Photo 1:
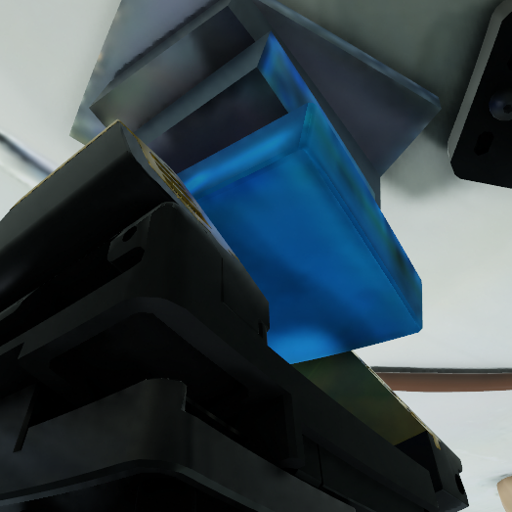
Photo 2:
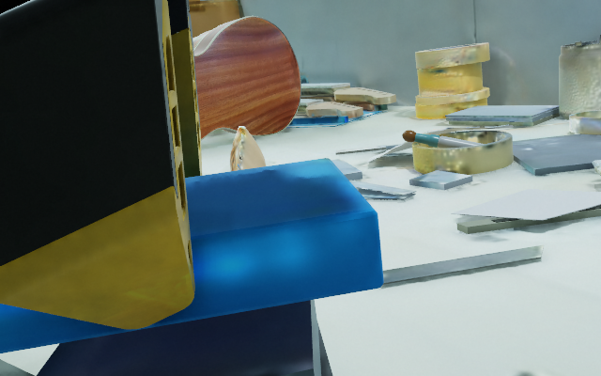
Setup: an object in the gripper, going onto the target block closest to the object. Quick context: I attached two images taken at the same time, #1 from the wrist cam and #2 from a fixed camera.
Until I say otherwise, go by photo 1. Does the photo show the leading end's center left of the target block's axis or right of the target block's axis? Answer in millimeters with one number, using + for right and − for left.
6.1
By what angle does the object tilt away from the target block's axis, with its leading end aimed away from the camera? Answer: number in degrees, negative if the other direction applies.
0
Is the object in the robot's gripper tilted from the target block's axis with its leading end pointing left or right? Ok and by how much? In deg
Right, 1°
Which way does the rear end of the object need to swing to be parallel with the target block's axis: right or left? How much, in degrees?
Right, 1°
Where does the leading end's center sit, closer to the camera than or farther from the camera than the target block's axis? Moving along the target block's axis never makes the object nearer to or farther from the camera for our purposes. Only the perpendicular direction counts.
Farther
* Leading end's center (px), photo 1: (235, 256)
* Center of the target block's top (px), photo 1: (229, 210)
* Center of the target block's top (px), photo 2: (187, 328)
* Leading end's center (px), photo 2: (179, 271)
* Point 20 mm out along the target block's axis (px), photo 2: (173, 257)
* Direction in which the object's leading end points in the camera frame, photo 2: [0.12, 0.96, 0.24]
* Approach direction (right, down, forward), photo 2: [0.13, 0.96, 0.23]
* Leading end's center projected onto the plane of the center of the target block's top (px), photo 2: (188, 316)
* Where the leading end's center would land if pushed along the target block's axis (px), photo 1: (244, 225)
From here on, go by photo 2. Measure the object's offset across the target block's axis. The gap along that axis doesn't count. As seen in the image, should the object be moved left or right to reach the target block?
Left
